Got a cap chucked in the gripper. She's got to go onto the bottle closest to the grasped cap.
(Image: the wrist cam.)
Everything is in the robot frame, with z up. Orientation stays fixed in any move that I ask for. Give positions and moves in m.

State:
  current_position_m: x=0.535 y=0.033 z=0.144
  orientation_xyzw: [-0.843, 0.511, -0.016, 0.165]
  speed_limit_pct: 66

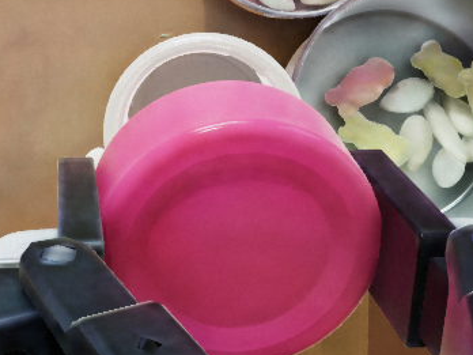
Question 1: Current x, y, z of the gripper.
x=0.535 y=0.033 z=0.144
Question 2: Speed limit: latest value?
66%
